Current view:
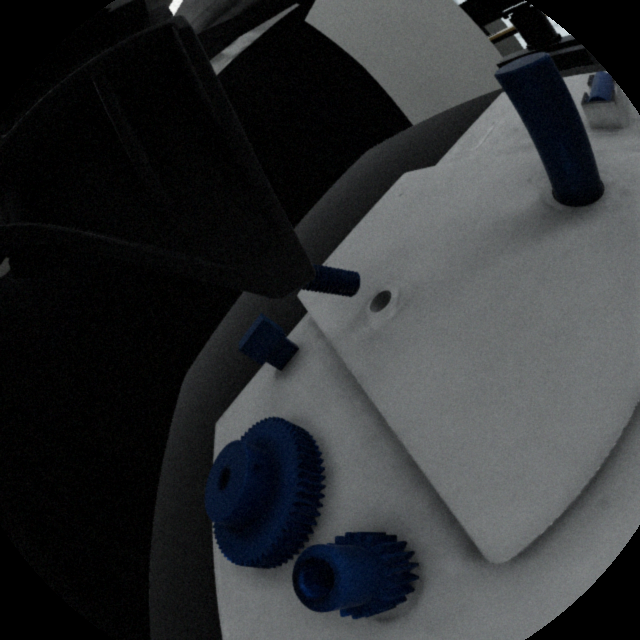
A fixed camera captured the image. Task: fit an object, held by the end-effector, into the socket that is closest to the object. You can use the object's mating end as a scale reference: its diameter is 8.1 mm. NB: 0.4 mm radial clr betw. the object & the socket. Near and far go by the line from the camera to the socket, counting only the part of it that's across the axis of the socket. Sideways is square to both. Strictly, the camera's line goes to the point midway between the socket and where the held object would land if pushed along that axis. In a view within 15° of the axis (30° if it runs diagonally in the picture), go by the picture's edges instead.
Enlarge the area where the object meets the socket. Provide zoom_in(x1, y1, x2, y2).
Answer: zoom_in(290, 210, 400, 320)
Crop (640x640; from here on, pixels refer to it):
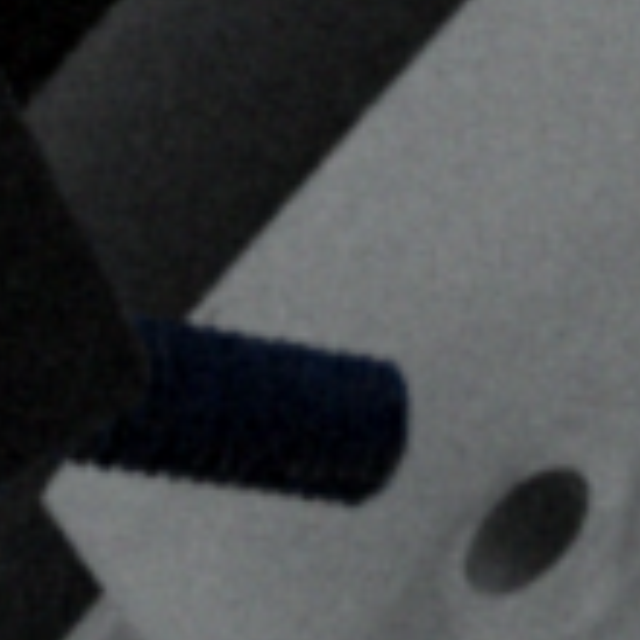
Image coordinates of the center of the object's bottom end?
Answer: [371, 433]
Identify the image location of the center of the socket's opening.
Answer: [524, 530]
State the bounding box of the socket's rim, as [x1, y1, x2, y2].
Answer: [465, 468, 586, 593]
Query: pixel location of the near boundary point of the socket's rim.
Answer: [555, 559]
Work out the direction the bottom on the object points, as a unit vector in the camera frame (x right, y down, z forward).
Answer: [0.92, 0.09, 0.39]
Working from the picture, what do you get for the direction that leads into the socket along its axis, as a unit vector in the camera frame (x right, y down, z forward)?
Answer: [0.72, 0.56, 0.42]
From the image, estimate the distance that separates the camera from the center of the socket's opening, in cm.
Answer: 8.8 cm
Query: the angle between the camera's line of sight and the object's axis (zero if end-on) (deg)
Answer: 61°
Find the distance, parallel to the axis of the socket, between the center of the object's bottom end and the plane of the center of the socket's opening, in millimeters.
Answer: 11.1 mm
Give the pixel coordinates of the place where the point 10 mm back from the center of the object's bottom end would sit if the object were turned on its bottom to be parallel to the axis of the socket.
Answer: [242, 314]
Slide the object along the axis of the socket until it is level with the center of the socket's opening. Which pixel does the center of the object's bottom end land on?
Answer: [498, 553]
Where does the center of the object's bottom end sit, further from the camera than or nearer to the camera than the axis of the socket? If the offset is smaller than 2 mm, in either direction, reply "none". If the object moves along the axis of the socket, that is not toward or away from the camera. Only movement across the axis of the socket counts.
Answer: none
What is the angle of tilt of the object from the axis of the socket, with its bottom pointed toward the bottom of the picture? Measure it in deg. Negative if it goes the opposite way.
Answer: -28
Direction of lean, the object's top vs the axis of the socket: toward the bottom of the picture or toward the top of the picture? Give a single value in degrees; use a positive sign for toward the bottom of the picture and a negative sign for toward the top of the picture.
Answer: 28
